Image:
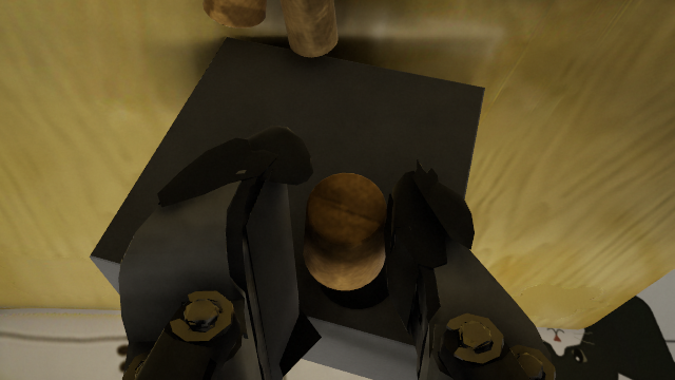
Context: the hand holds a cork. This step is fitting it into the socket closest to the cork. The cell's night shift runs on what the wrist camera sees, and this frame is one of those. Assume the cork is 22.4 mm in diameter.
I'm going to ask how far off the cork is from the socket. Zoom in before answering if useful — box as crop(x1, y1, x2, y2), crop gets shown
crop(220, 170, 430, 380)
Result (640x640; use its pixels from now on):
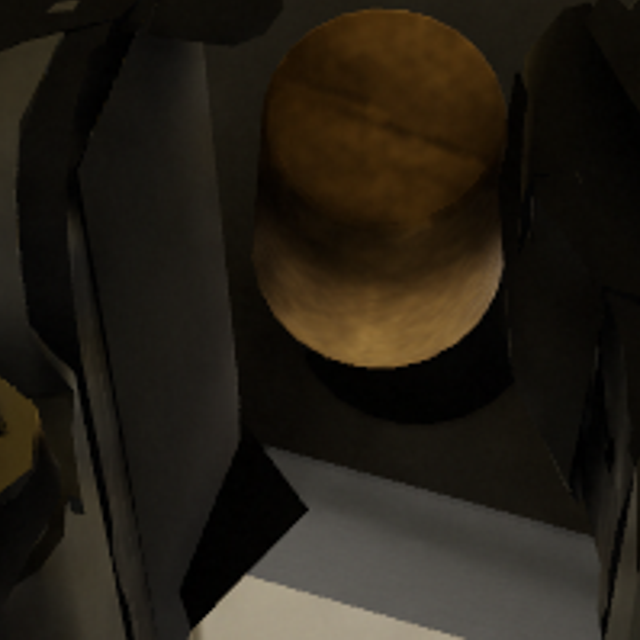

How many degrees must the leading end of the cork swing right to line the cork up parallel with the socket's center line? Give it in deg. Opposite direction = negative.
1

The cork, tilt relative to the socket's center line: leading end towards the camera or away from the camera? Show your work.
If it were straight, the cork would be seen about 29° from end-on
It's seen about 18° from end-on
Its rear end leans 29 - 18 = 11° towards the camera, so its leading end points away from the camera
So: Away

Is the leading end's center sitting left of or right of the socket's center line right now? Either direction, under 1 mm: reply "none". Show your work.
Leading end at (378, 245), socket at (415, 308)
Gap along the axis ≈ 12.5 mm
Pushed straight in, it lands at (376, 308)
Its miss has a component of 38.6 px left
Scale that way ≈ 10.43 px/mm
Offset = 38.6 / 10.43 = 3.7 mm
So: Left
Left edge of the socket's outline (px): (293, 302)
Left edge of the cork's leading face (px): (252, 239)
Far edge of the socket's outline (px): (419, 202)
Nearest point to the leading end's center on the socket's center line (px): (419, 246)
